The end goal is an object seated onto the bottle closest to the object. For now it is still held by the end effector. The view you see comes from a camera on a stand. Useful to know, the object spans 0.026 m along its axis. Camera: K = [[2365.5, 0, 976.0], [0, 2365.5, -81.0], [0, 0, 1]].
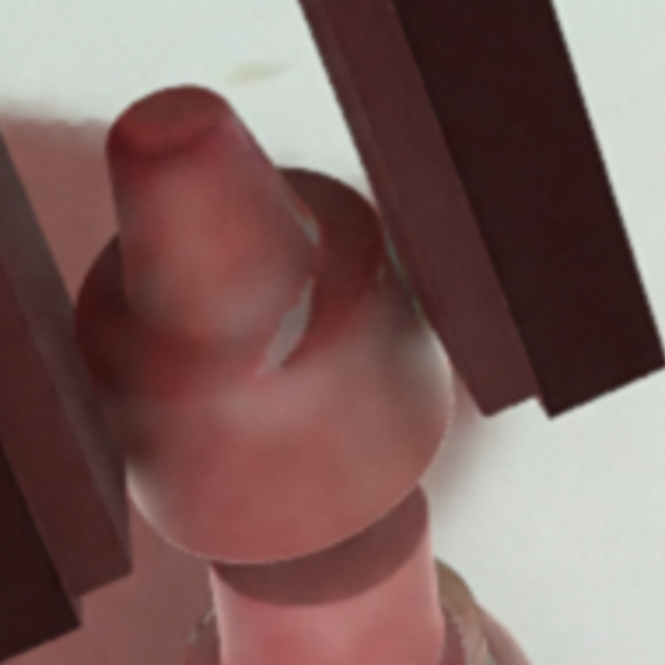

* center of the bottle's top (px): (318, 523)
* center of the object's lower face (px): (295, 432)
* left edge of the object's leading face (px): (132, 481)
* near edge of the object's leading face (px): (315, 558)
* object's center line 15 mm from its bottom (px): (224, 260)
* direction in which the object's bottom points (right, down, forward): [0.08, 0.77, 0.64]
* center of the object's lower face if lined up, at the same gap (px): (309, 455)
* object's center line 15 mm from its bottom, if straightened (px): (269, 233)

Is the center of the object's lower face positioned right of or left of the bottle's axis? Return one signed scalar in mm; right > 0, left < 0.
-0.6

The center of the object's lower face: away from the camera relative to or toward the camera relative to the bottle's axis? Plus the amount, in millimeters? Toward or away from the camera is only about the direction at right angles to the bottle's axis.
away, 2.2 mm

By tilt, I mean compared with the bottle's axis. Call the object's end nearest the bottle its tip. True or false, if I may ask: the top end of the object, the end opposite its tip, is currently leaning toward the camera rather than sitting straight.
True

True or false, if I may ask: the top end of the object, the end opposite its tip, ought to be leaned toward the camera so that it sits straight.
False

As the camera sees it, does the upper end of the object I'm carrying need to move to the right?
Yes
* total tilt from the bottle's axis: 11 degrees
